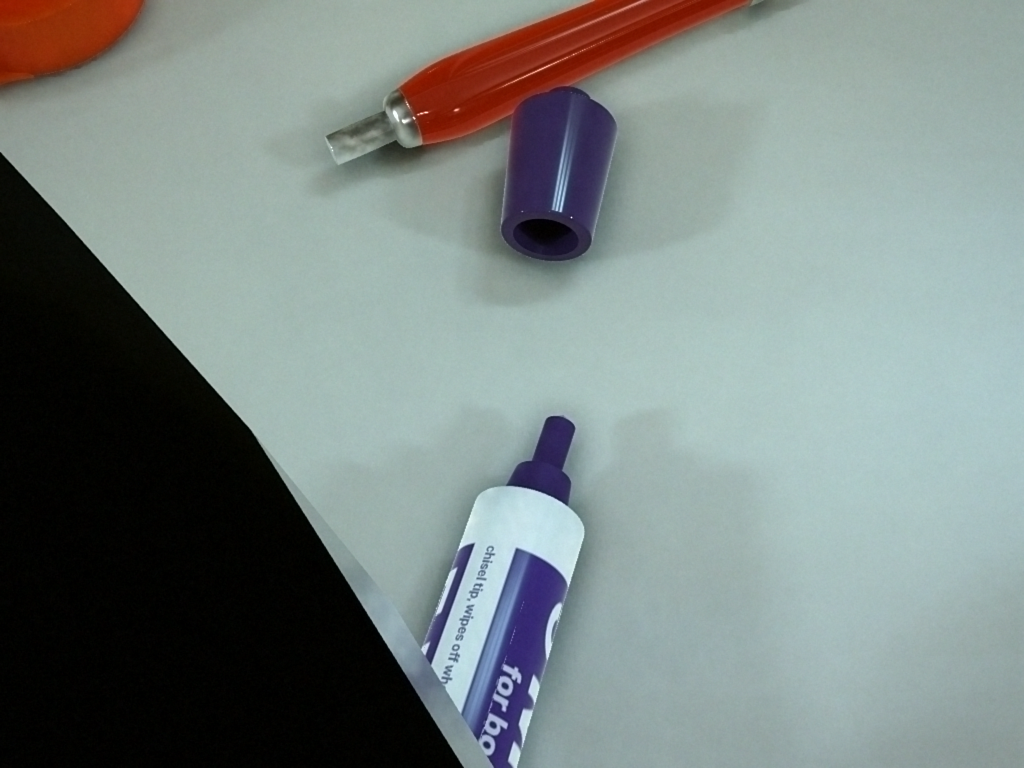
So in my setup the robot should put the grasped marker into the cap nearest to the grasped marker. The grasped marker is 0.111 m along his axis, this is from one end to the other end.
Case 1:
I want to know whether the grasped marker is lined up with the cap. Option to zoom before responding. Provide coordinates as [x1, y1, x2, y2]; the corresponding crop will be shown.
[340, 100, 860, 620]
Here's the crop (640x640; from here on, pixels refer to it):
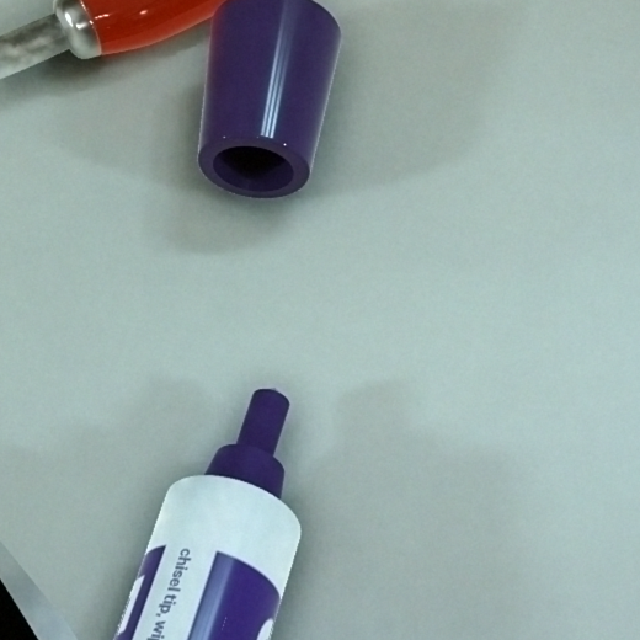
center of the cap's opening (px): [253, 169]
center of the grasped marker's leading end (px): [275, 388]
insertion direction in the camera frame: [0.15, -0.89, 0.42]
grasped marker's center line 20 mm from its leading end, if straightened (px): [253, 535]
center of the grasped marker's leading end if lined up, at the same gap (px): [218, 375]
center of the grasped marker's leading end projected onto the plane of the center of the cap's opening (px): [306, 181]

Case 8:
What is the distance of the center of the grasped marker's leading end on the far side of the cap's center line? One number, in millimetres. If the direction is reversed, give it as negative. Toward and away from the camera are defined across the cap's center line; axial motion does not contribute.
1

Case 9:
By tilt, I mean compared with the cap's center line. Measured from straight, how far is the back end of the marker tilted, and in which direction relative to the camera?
9°, toward the camera

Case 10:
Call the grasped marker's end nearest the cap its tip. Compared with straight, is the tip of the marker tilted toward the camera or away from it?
The tip is tilted 9° away from the camera.

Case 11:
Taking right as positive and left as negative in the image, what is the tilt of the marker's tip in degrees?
8°

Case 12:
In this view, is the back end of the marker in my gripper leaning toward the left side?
Yes
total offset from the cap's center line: 7 mm
